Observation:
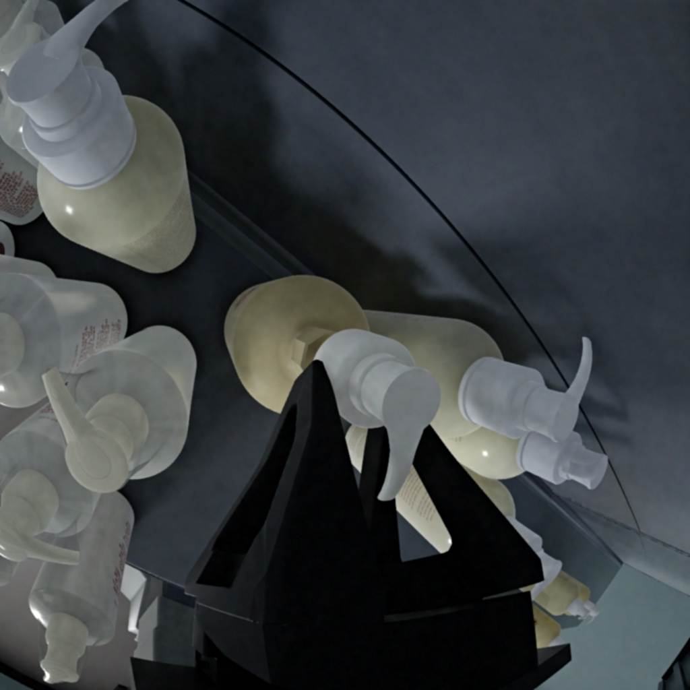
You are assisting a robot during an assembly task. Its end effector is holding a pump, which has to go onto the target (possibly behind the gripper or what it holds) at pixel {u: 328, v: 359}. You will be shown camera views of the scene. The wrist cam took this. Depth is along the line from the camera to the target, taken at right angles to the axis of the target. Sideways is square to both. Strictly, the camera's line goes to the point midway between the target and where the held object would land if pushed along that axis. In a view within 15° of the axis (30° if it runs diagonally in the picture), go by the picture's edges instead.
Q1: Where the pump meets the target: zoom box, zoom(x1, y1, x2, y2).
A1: zoom(250, 280, 420, 450)
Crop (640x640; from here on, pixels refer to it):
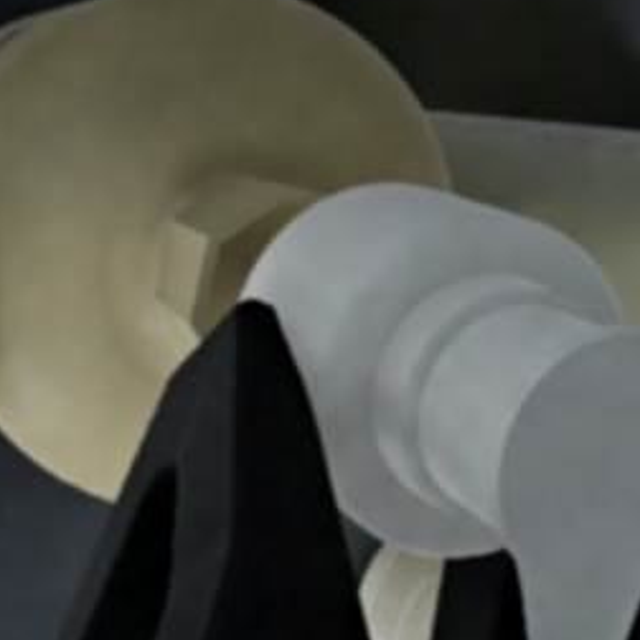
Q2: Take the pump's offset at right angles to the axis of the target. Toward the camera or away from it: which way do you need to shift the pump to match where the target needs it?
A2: Toward
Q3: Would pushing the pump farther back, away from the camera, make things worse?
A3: Yes
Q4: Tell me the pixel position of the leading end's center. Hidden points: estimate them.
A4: (383, 339)
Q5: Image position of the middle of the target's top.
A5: (297, 298)
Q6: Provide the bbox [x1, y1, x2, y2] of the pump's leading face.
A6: [232, 182, 521, 487]
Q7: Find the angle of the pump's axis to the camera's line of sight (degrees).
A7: 26°
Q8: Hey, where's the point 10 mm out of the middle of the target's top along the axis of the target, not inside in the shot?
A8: (331, 315)
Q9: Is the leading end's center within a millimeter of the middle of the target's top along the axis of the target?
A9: No
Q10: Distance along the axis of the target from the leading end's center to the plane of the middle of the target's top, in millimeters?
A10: 19.2 mm
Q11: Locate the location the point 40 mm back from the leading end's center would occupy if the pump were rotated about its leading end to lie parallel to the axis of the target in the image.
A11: (621, 456)
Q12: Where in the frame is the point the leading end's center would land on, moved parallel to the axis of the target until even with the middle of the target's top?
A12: (312, 304)
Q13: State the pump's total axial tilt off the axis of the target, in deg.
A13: 1°
